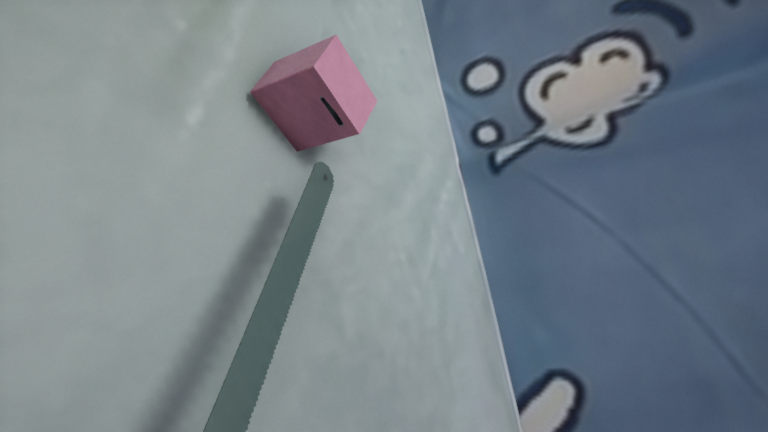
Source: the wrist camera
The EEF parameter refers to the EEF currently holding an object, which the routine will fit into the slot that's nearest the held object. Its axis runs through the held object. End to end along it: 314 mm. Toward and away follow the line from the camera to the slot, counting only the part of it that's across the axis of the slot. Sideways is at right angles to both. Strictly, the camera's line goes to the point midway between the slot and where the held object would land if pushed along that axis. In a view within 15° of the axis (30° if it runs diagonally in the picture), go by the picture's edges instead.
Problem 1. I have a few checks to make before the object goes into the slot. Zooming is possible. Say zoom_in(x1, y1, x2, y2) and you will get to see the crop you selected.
zoom_in(260, 70, 440, 250)
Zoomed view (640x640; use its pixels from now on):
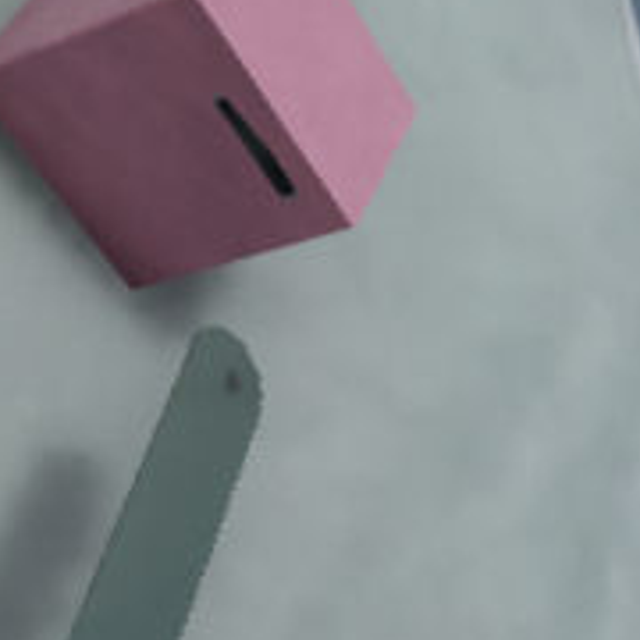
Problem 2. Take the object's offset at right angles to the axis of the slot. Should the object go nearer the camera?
Yes
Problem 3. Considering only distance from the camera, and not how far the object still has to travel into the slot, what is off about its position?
It is too far from the camera
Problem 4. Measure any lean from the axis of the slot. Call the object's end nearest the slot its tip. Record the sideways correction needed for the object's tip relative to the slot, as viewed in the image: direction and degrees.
Right, 5°
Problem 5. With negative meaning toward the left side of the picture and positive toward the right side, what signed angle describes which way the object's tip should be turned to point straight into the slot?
+5°
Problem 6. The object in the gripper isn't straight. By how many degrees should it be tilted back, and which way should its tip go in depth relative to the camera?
7°, tip toward the camera
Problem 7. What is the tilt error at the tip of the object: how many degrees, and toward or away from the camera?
7° away from the camera
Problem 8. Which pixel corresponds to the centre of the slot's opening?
(257, 147)
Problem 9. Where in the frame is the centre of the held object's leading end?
(241, 344)
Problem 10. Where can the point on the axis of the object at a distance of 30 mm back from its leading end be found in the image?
(163, 548)
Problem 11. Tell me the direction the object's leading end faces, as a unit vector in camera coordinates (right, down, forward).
[0.17, -0.70, 0.69]
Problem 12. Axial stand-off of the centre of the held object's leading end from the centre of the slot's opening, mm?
20.1 mm
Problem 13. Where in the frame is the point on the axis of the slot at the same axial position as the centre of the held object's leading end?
(185, 265)
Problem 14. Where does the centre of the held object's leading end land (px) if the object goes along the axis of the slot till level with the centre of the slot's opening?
(308, 225)
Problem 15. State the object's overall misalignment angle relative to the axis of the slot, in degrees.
9 degrees
